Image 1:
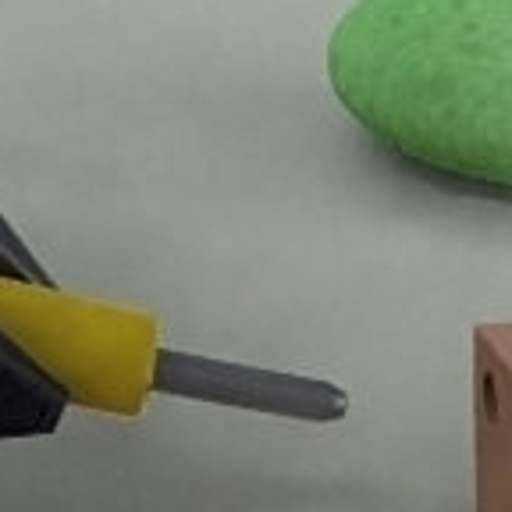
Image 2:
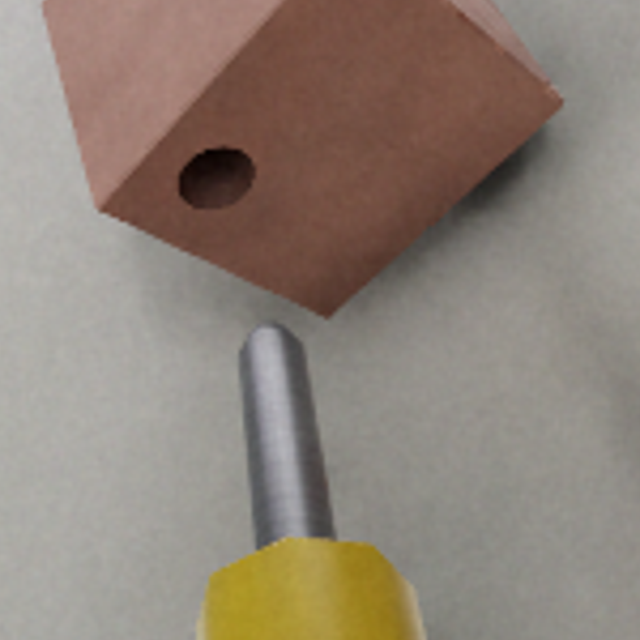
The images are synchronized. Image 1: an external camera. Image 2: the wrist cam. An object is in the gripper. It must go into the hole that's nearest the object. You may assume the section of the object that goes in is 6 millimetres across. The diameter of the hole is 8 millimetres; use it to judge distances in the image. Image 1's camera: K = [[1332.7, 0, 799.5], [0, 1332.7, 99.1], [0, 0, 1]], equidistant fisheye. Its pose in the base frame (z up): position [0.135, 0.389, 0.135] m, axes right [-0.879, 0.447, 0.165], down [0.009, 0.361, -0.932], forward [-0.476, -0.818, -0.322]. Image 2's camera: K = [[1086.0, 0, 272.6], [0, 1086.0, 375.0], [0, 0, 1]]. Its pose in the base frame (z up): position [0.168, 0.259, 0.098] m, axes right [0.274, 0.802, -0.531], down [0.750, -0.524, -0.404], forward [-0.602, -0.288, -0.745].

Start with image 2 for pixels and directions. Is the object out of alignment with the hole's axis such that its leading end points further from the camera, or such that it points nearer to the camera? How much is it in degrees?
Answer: further, 12°
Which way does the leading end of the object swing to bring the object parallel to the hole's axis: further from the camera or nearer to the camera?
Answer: nearer
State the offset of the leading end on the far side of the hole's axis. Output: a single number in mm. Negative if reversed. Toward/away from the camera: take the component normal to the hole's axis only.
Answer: 0
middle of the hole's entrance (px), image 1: (490, 397)
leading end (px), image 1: (344, 405)
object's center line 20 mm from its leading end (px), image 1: (206, 379)
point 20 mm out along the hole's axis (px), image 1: (353, 408)
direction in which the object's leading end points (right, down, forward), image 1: [0.84, 0.24, 0.49]
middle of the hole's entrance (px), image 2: (216, 179)
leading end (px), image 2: (269, 336)
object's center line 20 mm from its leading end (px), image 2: (291, 508)
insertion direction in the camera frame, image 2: [-0.27, -0.75, 0.60]
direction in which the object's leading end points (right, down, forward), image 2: [-0.08, -0.66, 0.74]
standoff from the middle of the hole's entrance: 21 mm
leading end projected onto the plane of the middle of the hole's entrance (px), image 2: (211, 181)
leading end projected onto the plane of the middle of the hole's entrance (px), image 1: (489, 394)
